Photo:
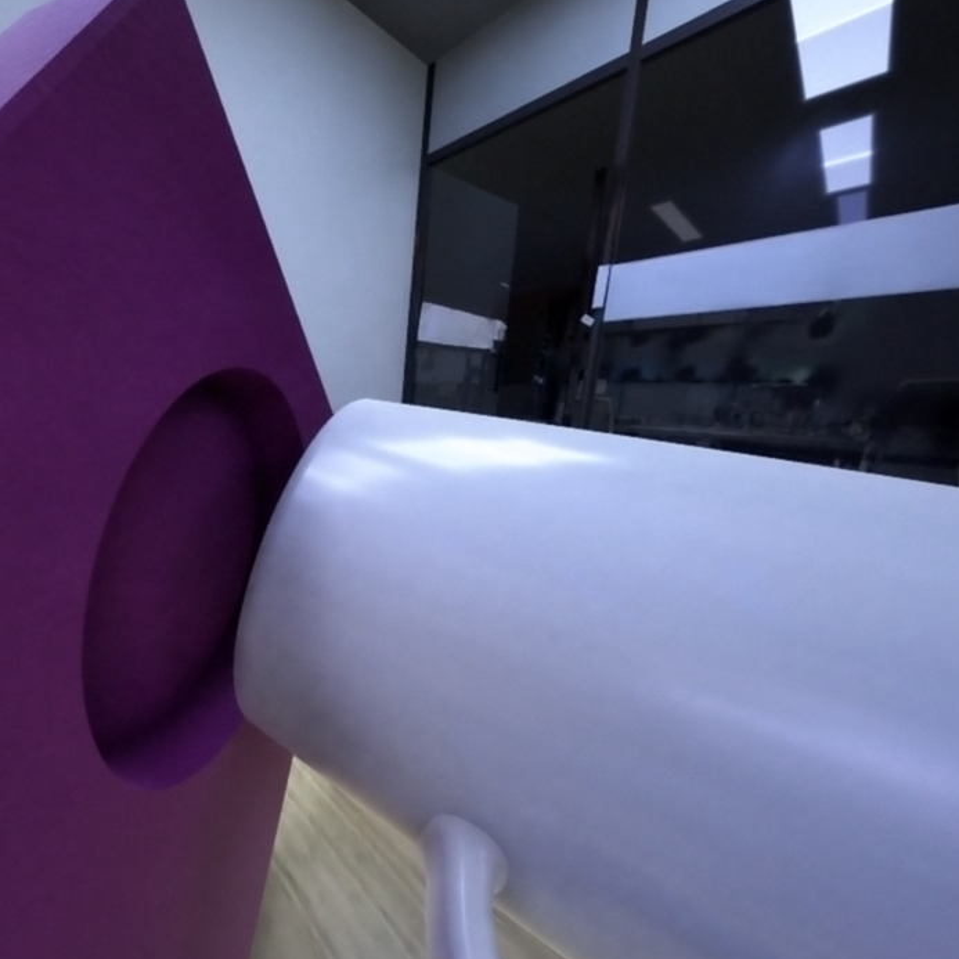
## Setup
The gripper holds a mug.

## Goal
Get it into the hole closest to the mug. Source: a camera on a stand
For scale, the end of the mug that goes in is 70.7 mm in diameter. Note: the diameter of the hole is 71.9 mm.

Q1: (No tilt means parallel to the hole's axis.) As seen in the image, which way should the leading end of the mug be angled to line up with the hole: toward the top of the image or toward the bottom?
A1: bottom
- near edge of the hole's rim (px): (99, 542)
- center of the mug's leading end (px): (318, 548)
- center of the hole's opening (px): (241, 560)
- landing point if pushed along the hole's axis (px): (278, 541)
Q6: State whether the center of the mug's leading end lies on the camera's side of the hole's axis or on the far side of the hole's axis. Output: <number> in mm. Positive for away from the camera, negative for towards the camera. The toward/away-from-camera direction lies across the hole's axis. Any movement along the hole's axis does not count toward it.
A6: 17.1
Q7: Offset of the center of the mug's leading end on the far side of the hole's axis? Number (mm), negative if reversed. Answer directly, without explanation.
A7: 17.1
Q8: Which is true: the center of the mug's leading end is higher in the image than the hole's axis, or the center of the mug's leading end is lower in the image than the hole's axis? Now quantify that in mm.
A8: 5.3 mm higher
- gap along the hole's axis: 9.5 mm
